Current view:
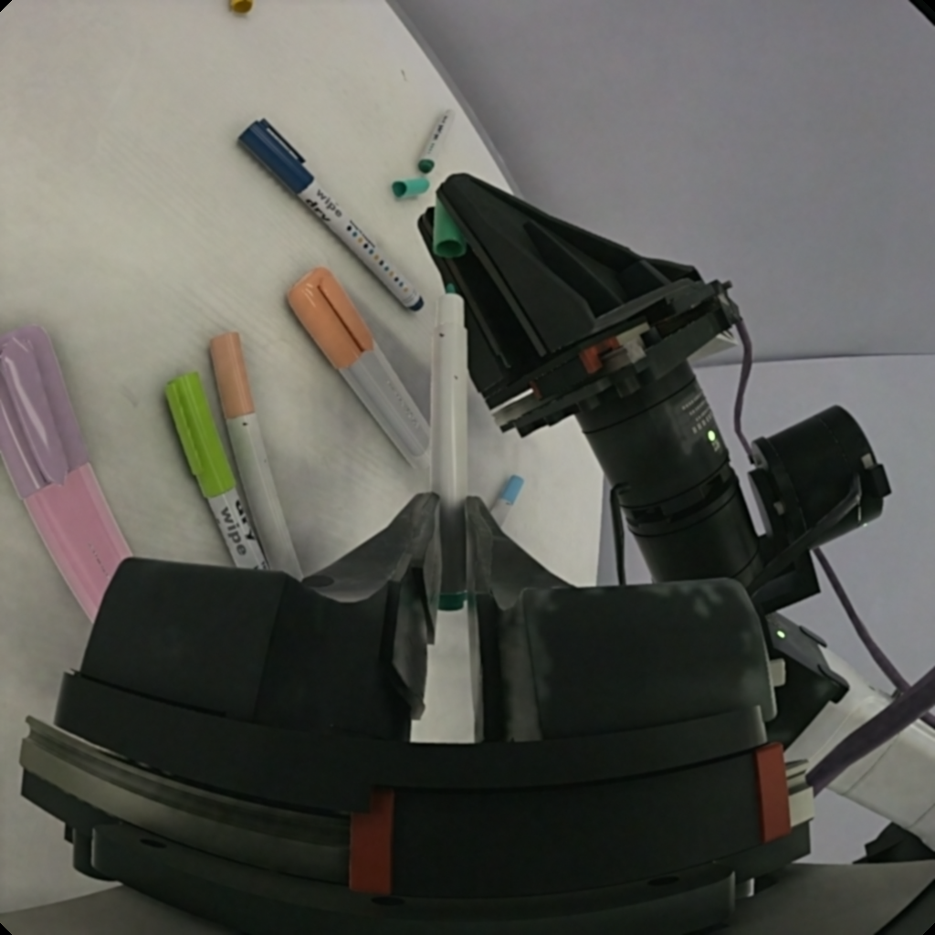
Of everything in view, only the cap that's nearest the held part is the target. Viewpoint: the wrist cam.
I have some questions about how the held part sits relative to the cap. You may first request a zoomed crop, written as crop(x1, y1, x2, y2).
crop(340, 190, 550, 400)
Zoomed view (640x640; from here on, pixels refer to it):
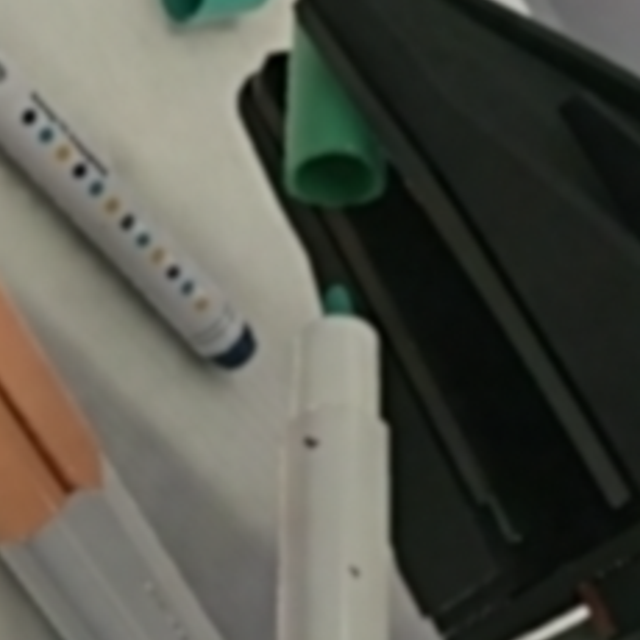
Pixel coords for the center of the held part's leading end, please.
(337, 287)
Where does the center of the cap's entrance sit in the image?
(335, 178)
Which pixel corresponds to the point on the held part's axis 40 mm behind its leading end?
(333, 607)
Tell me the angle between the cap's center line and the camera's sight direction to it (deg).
50.6°
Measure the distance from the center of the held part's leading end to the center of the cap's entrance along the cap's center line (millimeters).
14.3 mm
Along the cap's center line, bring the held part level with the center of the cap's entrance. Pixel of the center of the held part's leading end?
(338, 195)
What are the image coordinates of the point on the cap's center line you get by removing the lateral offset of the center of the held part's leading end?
(334, 271)
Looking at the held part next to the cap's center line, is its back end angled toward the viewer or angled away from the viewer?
away
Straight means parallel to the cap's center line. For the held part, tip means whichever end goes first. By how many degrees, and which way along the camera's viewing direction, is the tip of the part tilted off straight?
5.3° toward the camera
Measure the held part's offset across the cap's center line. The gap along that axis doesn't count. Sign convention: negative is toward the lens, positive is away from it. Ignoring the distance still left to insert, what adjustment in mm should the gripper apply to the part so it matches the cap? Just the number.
-3.3
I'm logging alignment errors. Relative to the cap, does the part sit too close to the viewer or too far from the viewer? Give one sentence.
It sits too far from the viewer.
